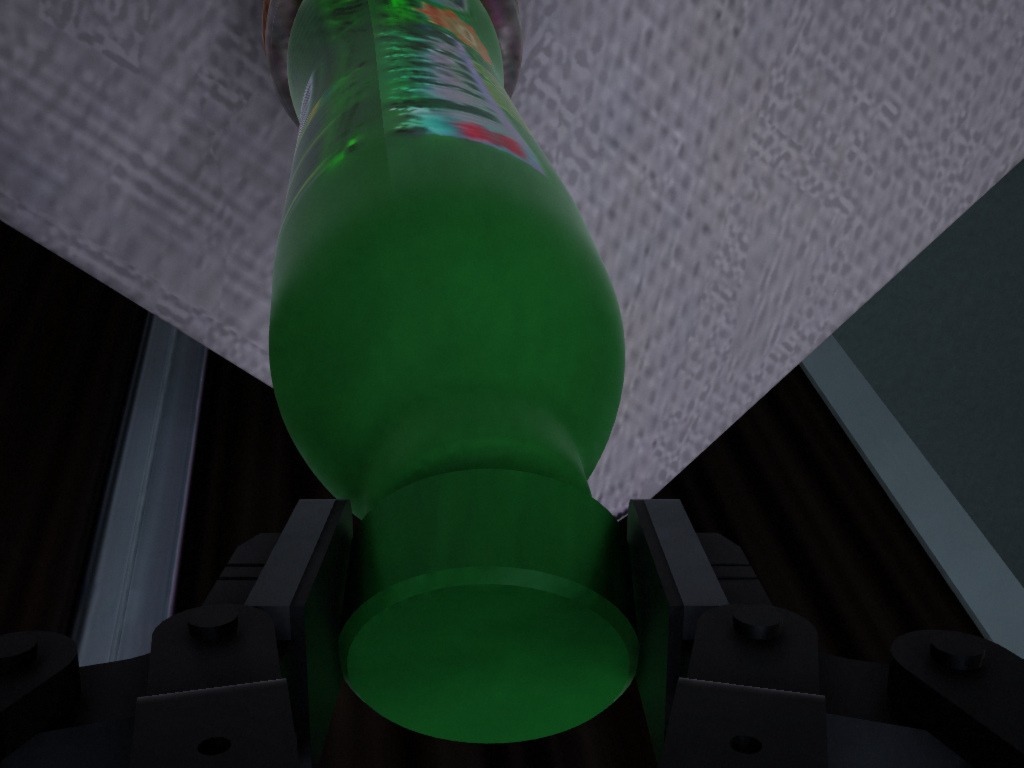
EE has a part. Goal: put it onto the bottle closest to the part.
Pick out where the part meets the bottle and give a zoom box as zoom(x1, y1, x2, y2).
zoom(270, 370, 640, 740)
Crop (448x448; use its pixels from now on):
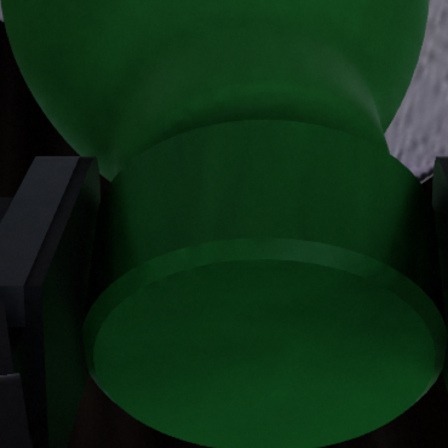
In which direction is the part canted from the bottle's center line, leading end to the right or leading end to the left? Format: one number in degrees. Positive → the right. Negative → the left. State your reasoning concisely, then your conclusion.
Leading end at [266, 235]
10 mm back along its center line: [265, 306]
If it were straight, that would be at [277, 295]
The difference has a component of 14.1 px to the left
At about 8.92 px/mm, that's 14.1 / 8.92 = 1.6 mm
Its rear end leans asin(1.6 / 10) = 9° that way, so its leading end points to the right
Answer: 9
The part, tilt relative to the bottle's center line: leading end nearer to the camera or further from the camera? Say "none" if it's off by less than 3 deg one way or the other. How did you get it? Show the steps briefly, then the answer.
Leading end at [266, 235]
10 mm back along its center line: [265, 306]
If it were straight, that would be at [277, 295]
The difference has a component of 9.3 px further from the camera
At about 6.38 px/mm, that's 9.3 / 6.38 = 1.5 mm
Its rear end leans asin(1.5 / 10) = 9° that way, so its leading end points nearer to the camera
Answer: Nearer
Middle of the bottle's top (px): [259, 205]
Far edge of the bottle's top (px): [277, 302]
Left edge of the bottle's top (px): [123, 232]
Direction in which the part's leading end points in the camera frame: [0.00, -0.68, 0.74]
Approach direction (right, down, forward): [-0.14, -0.54, 0.83]
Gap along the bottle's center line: 5.1 mm
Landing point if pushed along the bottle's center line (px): [260, 207]
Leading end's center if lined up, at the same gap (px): [264, 233]
